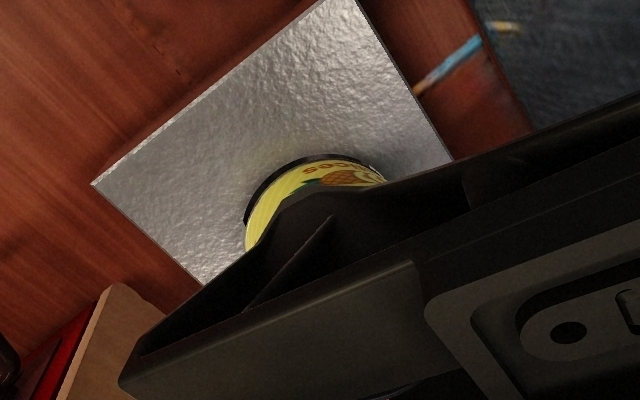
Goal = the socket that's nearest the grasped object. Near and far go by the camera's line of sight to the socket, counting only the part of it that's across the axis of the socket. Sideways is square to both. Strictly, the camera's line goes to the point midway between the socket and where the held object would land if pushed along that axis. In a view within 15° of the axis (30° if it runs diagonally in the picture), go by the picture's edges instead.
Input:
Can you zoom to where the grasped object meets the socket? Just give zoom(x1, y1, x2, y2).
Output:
zoom(150, 60, 450, 360)
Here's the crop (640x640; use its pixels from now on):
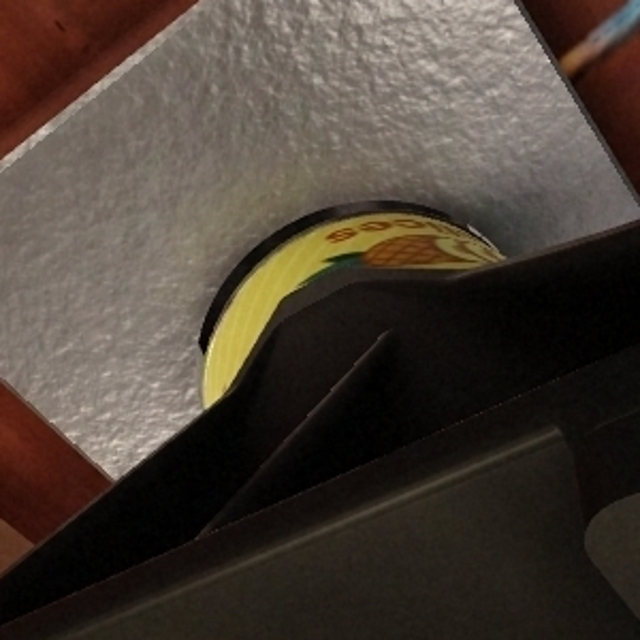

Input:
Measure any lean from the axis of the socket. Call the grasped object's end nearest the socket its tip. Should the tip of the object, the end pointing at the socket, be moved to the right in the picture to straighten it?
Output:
Yes

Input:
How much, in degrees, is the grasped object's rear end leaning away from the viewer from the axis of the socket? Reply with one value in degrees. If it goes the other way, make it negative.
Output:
-1

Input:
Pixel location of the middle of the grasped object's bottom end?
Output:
(375, 377)

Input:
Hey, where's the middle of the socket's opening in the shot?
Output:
(369, 363)

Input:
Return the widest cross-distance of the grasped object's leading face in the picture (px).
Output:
348 px

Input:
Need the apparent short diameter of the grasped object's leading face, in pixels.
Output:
303 px

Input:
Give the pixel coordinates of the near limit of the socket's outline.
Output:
(302, 215)

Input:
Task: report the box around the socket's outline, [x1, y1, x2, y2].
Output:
[196, 200, 531, 506]

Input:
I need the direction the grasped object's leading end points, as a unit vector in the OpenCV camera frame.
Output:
[-0.28, -0.32, 0.91]

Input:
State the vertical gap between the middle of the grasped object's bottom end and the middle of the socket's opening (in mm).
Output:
7 mm

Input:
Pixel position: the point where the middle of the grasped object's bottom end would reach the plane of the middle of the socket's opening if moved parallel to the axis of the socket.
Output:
(368, 361)

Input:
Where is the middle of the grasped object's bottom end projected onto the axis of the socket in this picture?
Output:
(377, 379)

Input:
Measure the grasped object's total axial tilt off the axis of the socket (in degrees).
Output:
6°
